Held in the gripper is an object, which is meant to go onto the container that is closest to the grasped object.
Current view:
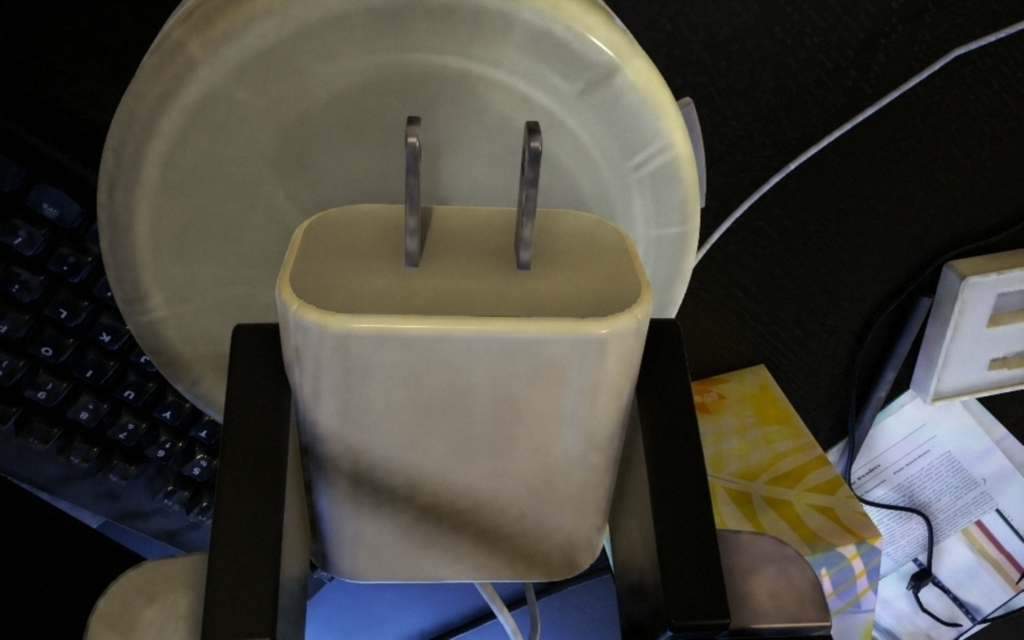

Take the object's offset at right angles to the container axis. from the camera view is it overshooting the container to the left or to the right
to the right
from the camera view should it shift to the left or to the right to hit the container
to the left
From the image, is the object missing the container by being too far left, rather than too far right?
No
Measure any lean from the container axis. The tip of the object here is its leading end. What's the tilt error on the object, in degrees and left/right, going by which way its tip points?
5° right
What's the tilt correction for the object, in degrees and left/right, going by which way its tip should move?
5° left
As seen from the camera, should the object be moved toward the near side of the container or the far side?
far
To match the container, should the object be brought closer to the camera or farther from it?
Farther
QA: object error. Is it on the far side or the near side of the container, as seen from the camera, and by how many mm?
Near side, 5.1 mm
